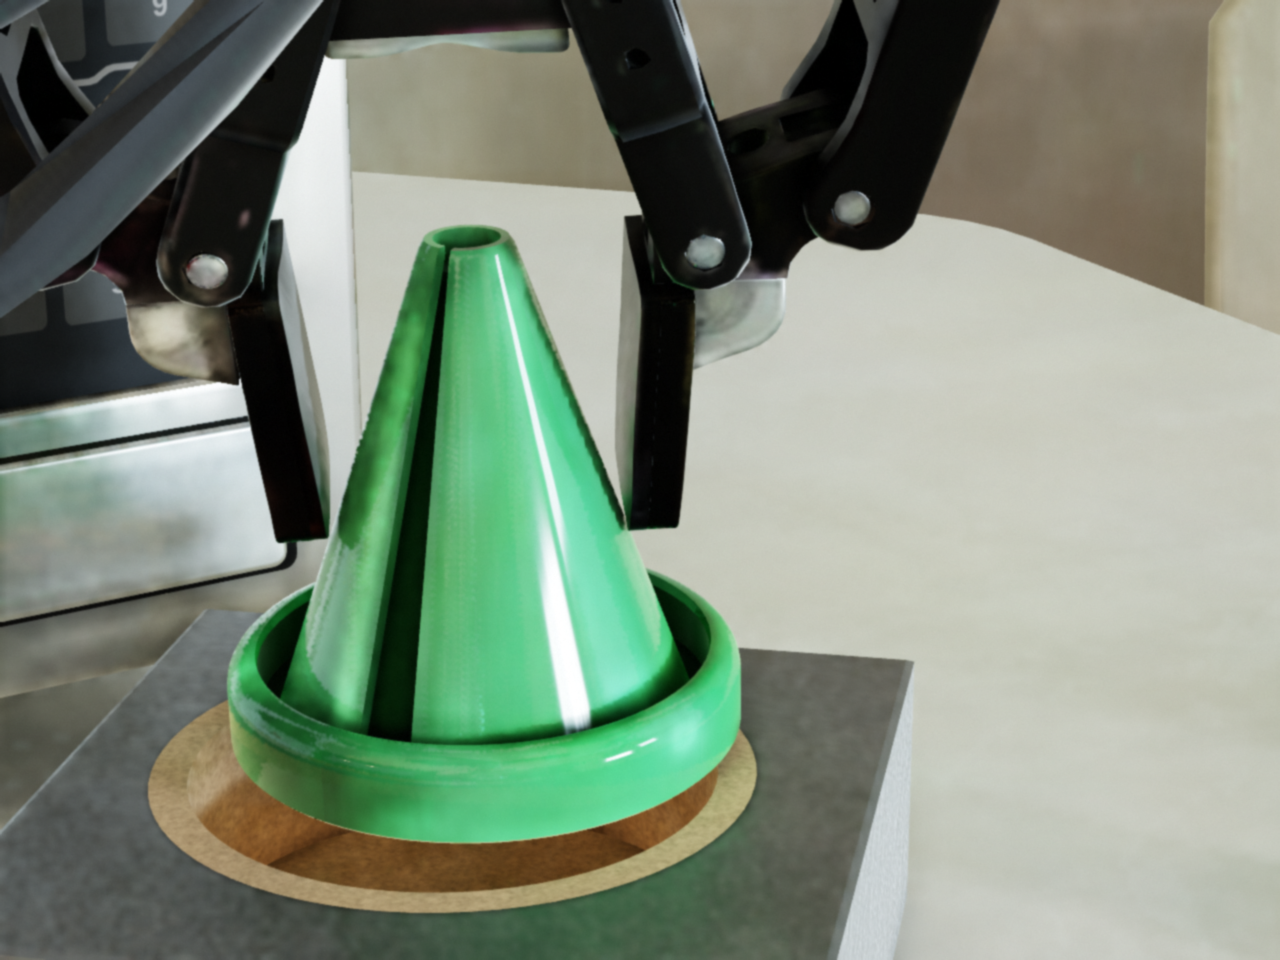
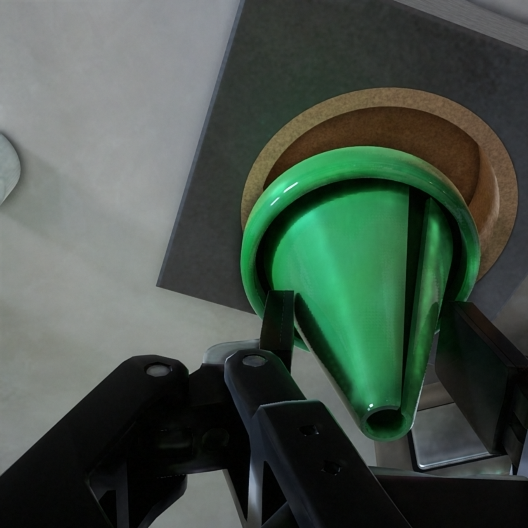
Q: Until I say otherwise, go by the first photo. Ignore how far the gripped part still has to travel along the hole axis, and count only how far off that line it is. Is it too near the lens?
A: No

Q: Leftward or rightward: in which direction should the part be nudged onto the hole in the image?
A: Leftward

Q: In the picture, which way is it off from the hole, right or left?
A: right

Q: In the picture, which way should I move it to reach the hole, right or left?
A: left

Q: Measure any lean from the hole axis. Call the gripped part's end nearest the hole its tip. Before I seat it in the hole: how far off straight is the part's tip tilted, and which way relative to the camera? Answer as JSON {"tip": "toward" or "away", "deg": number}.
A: {"tip": "away", "deg": 3}

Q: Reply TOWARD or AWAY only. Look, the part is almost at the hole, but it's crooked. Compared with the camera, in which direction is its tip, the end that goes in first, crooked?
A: AWAY
